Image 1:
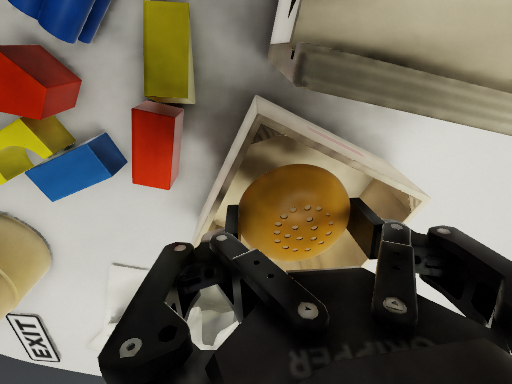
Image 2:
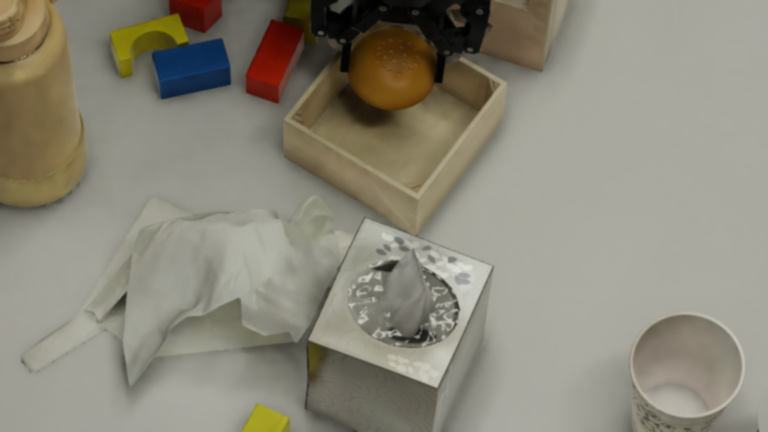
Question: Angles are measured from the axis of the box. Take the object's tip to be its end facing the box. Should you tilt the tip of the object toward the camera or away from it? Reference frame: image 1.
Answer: away

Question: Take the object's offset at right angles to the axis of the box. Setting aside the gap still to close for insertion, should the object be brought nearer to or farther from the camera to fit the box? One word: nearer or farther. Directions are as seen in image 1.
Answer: farther

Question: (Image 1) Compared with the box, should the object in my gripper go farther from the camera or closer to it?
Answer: It should go farther from the camera.

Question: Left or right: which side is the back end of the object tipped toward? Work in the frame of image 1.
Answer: Right
